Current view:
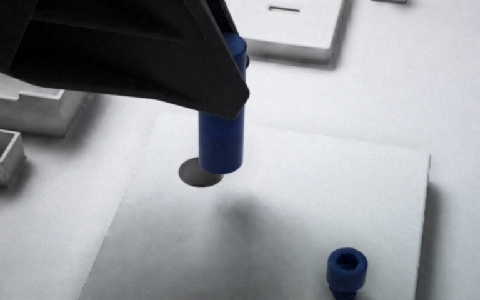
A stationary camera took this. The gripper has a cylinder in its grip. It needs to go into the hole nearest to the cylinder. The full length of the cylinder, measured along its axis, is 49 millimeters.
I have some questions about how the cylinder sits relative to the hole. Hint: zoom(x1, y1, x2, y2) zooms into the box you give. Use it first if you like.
zoom(100, 60, 290, 250)
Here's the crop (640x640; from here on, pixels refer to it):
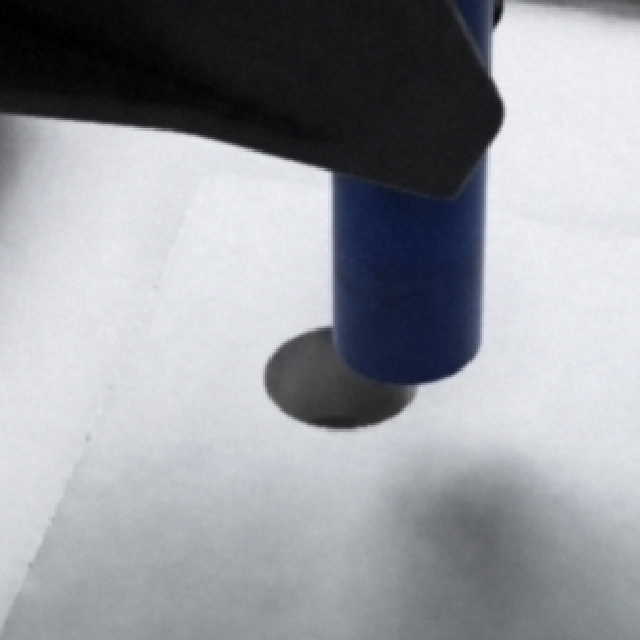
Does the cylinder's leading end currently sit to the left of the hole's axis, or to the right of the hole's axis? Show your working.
Lower end at (407, 339), hole at (342, 376)
Gap along the axis ≈ 13.6 mm
Pushed straight in, it lands at (406, 434)
Its miss has a component of 64.2 px to the right
Scale that way ≈ 9.27 px/mm
Offset = 64.2 / 9.27 = 6.9 mm
=> Right
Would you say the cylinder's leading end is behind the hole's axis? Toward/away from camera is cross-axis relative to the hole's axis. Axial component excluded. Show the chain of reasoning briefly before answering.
Lower end at (407, 339), hole at (342, 376)
Gap along the axis ≈ 13.6 mm
Pushed straight in, it lands at (406, 434)
Its miss has a component of 57.8 px toward the viewer
Scale that way ≈ 6.3 px/mm
Offset = 57.8 / 6.3 = 9.2 mm
=> No
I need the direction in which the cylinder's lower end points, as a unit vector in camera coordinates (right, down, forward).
[-0.02, 0.77, 0.64]
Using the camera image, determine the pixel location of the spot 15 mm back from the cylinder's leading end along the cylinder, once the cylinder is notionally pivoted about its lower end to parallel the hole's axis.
(408, 228)
